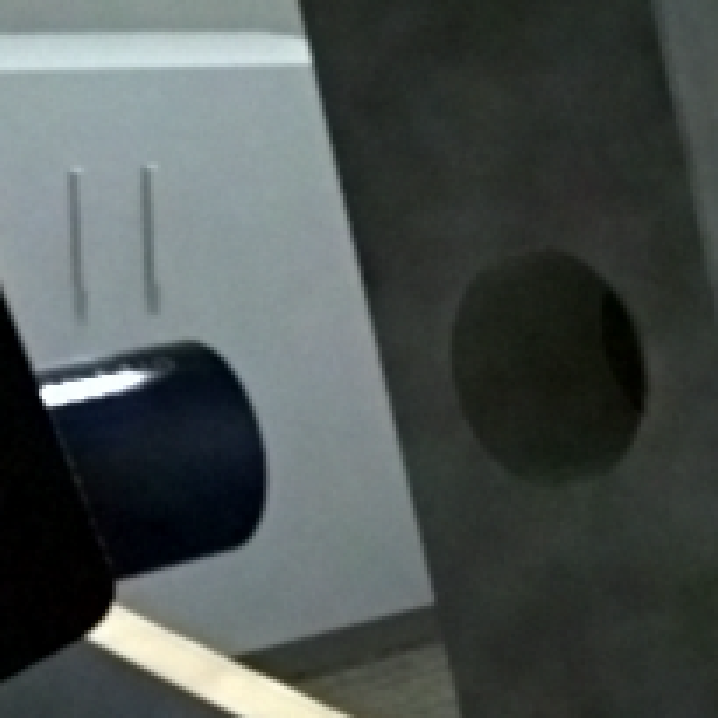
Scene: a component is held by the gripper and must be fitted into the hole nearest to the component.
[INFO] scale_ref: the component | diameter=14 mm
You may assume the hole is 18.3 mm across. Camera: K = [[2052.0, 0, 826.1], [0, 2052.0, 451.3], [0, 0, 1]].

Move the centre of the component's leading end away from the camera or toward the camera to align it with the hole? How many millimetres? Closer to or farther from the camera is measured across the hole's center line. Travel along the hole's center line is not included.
toward, 6.3 mm

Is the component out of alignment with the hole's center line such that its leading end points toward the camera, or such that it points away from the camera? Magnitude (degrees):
toward, 14.4°

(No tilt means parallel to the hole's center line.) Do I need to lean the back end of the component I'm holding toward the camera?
Yes.

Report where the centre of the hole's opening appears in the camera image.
(545, 369)

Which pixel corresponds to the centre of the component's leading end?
(218, 442)

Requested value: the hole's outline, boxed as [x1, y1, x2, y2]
[450, 246, 645, 490]

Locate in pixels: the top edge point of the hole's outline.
(513, 249)

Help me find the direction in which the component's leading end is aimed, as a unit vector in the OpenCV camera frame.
[0.70, -0.21, 0.68]

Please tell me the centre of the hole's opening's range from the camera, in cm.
15.4 cm

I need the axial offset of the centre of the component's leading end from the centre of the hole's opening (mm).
26.5 mm

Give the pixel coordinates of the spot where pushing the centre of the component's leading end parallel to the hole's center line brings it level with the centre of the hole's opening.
(480, 376)
